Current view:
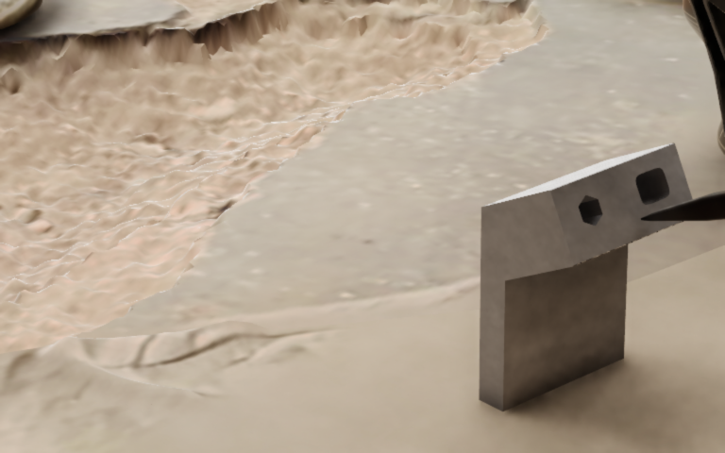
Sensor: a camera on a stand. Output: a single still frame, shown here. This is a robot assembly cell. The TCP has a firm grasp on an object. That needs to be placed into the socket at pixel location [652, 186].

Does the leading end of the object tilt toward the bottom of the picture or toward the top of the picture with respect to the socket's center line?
Up

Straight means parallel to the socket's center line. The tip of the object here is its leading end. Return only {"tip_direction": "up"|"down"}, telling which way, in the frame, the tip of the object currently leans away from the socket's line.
{"tip_direction": "up"}
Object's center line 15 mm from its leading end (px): [690, 209]
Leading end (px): [648, 216]
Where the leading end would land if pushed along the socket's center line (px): [643, 217]
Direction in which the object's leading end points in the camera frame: [-0.59, 0.10, 0.80]
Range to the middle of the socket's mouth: 64.1 cm

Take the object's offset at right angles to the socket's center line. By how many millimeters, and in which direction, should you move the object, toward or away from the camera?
5.2 mm away from the camera

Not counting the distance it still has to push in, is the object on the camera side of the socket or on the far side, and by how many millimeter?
On the camera side, 5.2 mm.

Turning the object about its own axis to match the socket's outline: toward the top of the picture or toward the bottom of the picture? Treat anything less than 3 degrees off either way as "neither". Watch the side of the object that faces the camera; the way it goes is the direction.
neither
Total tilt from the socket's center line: 3 degrees
